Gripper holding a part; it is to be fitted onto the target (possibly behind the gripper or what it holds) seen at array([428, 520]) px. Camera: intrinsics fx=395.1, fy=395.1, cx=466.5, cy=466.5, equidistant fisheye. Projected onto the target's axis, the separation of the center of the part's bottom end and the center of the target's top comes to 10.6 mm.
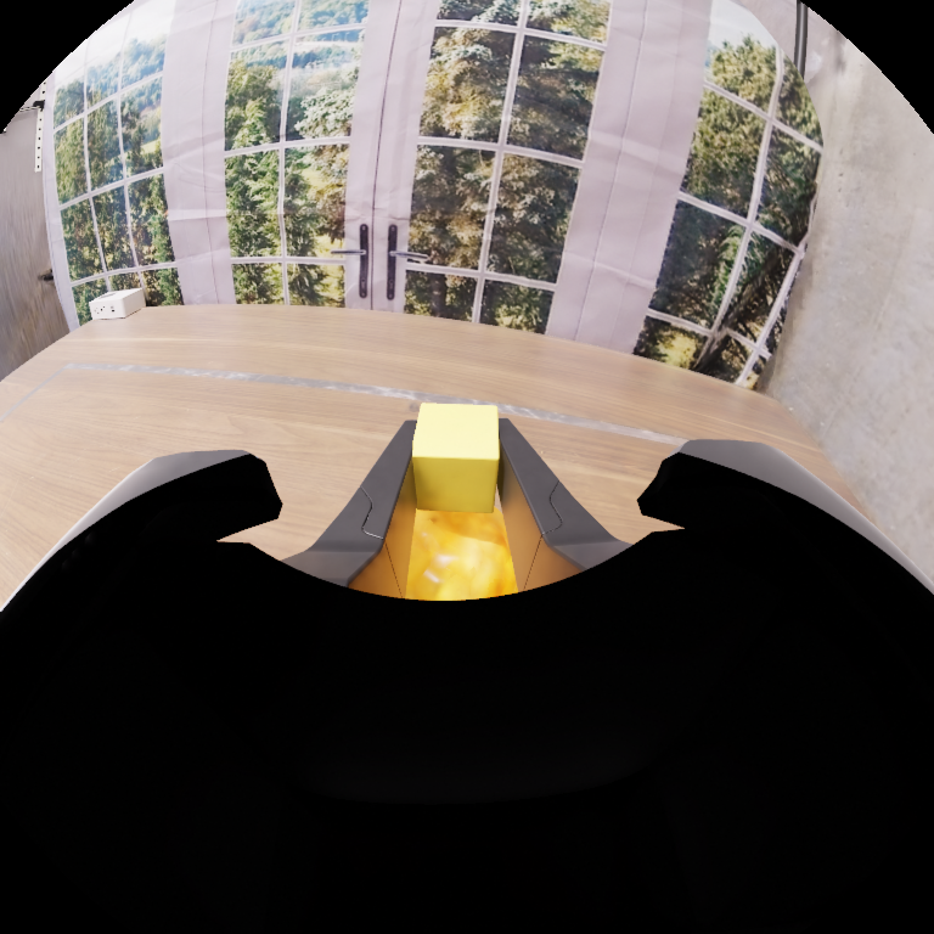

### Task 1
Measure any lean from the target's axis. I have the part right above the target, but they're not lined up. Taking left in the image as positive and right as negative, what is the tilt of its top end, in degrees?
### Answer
5.9°
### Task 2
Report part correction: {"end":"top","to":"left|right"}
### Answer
{"end":"top","to":"right"}
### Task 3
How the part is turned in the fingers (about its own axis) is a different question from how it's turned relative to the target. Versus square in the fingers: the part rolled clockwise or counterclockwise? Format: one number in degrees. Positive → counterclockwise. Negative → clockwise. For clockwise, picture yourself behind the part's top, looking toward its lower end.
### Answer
-5.2
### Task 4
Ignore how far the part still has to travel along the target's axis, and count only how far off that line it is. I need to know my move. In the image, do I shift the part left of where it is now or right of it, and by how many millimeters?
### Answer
Left of it, 8.1 mm
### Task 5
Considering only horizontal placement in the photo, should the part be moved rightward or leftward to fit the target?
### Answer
It should be moved leftward.
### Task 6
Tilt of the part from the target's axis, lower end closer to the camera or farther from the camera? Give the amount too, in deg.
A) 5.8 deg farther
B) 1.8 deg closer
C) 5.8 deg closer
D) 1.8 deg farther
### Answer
A
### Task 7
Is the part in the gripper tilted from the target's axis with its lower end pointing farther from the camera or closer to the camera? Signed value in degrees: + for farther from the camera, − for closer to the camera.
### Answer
5.8
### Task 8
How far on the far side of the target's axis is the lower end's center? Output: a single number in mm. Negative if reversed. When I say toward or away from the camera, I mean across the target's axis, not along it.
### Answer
8.6
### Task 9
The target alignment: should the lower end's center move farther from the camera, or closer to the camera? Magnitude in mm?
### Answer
8.6 mm closer
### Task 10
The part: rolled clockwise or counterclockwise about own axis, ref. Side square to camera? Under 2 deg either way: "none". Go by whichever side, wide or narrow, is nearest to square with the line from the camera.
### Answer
clockwise
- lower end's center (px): [457, 484]
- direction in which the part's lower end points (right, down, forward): [-0.02, 0.70, 0.71]
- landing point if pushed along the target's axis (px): [454, 505]
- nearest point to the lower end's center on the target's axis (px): [430, 498]
